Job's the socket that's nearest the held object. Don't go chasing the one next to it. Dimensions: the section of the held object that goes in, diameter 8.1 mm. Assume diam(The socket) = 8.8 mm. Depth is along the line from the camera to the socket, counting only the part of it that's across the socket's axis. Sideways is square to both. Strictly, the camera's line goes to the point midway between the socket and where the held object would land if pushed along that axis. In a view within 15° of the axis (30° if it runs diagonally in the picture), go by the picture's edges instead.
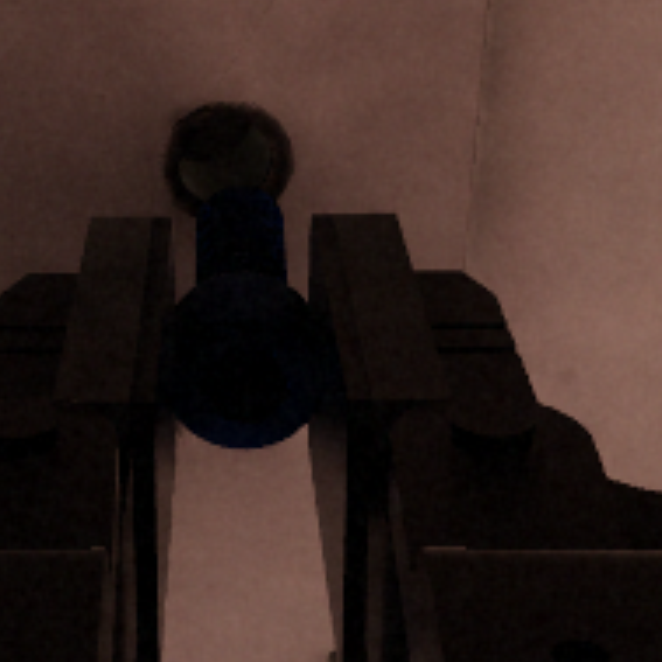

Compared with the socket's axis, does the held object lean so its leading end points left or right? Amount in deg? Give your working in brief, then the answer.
Leading end at (239, 222)
20 mm back along its center line: (242, 334)
If it were straight, that would be at (285, 328)
The difference has a component of 42.4 px left
At about 11.95 px/mm, that's 42.4 / 11.95 = 3.5 mm
Its tail end leans asin(3.5 / 20) = 10° that way, so its leading end points right
Answer: 10° right

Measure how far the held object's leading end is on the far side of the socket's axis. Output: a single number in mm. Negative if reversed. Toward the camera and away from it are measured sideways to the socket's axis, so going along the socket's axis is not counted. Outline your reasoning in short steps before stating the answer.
Leading end at (239, 222), socket at (226, 163)
Gap along the axis ≈ 4.2 mm
Pushed straight in, it lands at (230, 202)
Its miss has a component of 37.6 px away from the camera
Scale that way ≈ 9.34 px/mm
Offset = 37.6 / 9.34 = 4.0 mm
Answer: 4.0

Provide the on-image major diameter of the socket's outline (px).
94

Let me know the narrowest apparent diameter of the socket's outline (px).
83

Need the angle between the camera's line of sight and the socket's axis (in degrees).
27

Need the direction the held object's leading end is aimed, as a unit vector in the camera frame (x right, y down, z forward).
[0.06, -0.48, 0.88]

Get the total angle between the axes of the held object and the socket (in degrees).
11
